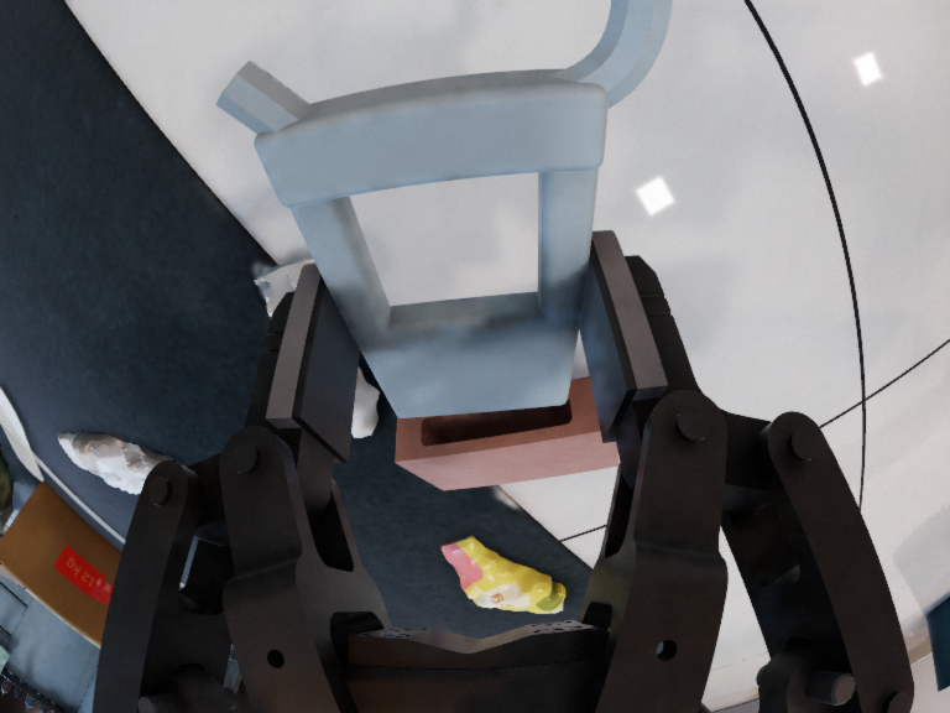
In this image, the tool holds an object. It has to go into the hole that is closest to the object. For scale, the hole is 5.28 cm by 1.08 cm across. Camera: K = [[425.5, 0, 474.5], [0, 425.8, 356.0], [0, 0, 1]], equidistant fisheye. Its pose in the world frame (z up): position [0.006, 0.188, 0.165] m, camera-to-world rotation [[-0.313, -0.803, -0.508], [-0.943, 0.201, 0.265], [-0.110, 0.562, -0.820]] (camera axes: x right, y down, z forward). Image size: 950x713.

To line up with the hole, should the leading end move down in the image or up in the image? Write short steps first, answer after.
Leading end at [480, 402], hole at [492, 421]
Gap along the axis ≈ 19.0 mm
Pushed straight in, it lands at [499, 425]
Its miss has a component of 5.0 px down in the image
Scale that way ≈ 2.78 px/mm
Offset = 5.0 / 2.78 = 1.8 mm
=> Up
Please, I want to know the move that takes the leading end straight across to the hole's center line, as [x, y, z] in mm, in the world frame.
[0.8, 2.1, -1.7]
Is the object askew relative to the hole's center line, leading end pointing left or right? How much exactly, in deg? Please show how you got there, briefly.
Leading end at [480, 402]
50 mm back along its center line: [458, 281]
If it were straight, that would be at [400, 300]
The difference has a component of 55.3 px right
At about 4.73 px/mm, that's 55.3 / 4.73 = 11.7 mm
Its back end leans asin(11.7 / 50) = 14° that way, so its leading end points left
=> 14° left
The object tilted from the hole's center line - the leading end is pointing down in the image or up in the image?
Down
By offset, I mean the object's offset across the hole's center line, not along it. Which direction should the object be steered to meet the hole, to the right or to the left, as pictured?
It should be steered to the left.
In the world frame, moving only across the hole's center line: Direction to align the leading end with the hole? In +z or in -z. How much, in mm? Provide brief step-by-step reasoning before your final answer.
Move right ≈ -2.2 mm, along [-0.01, -1.00, 0.03]
Move down in the image ≈ -1.8 mm, along [-0.42, 0.03, 0.91]
z: -2.2 × 0.03 + -1.8 × 0.91 = -1.7 mm
=> 1.7 mm -z
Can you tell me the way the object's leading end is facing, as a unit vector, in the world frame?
[-0.90, 0.24, -0.37]
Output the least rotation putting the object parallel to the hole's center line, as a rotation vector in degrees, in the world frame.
[-6, -3, 12]
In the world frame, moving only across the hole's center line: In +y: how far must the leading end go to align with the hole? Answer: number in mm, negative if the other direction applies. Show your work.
Move right ≈ -2.2 mm, along [-0.01, -1.00, 0.03]
Move down in the image ≈ -1.8 mm, along [-0.42, 0.03, 0.91]
y: -2.2 × -1.0 + -1.8 × 0.03 = 2.1 mm
=> 2.1
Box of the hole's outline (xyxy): [420, 392, 573, 447]
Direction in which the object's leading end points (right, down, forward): [0.10, 0.56, 0.82]
